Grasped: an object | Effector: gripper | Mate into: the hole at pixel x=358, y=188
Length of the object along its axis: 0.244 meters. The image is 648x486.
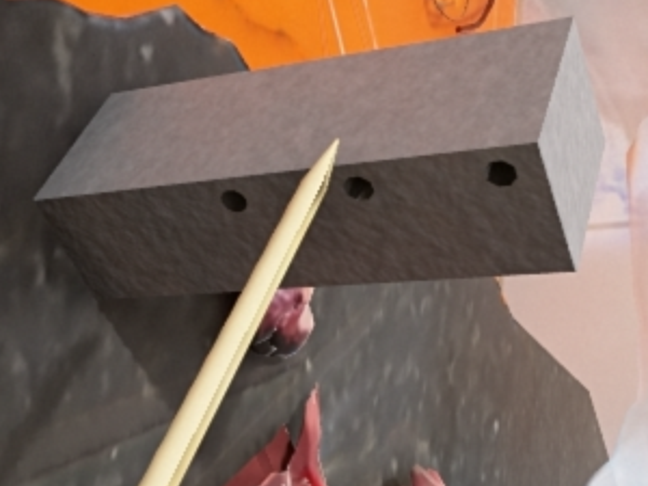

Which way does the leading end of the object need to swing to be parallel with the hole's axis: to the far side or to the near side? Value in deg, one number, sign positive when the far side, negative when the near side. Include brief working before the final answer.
Leading end at (337, 140)
50 mm back along its center line: (250, 308)
If it were straight, that would be at (248, 324)
The difference has a component of 15.3 px to the near side
At about 3.98 px/mm, that's 15.3 / 3.98 = 3.8 mm
Its rear end leans asin(3.8 / 50) = 4° that way, so its leading end points to the far side
=> -4
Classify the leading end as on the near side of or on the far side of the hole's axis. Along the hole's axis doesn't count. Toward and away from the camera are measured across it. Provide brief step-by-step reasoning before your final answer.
Leading end at (337, 140), hole at (358, 188)
Gap along the axis ≈ 1.0 mm
Pushed straight in, it lands at (338, 137)
Its miss has a component of 38.1 px to the near side
Scale that way ≈ 3.88 px/mm
Offset = 38.1 / 3.88 = 9.8 mm
=> Near side
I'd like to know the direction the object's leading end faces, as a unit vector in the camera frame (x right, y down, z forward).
[0.33, -0.60, 0.73]
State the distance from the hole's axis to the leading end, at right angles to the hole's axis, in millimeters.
12.5 mm
